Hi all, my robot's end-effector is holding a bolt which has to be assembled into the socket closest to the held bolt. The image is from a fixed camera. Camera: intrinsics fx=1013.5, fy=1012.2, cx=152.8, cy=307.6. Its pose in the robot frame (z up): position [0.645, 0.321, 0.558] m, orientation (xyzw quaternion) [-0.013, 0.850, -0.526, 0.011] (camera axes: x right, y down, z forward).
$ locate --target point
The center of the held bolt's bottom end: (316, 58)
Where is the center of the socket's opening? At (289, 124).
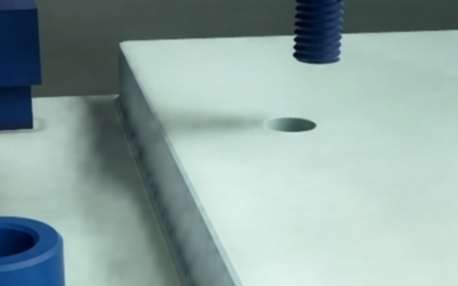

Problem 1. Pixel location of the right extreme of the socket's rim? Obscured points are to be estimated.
(315, 125)
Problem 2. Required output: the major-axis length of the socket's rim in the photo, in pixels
52 px
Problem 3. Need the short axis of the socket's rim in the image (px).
14 px
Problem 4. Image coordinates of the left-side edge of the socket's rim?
(263, 123)
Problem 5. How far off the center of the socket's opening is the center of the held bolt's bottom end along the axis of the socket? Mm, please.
11.5 mm
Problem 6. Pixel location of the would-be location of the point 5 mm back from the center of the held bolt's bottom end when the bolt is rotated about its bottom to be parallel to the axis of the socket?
(318, 29)
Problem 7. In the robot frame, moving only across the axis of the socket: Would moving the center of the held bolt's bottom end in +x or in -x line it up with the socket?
+x
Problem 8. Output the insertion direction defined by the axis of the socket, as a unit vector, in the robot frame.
[0.00, 0.00, -1.00]
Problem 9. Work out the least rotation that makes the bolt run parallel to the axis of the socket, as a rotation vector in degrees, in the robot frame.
[1, 0, 0]
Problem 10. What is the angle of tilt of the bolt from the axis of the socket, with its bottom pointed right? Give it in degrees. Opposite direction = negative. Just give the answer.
0
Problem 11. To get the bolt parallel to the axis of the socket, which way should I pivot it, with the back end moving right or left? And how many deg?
0°
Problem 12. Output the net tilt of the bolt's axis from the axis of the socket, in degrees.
1°
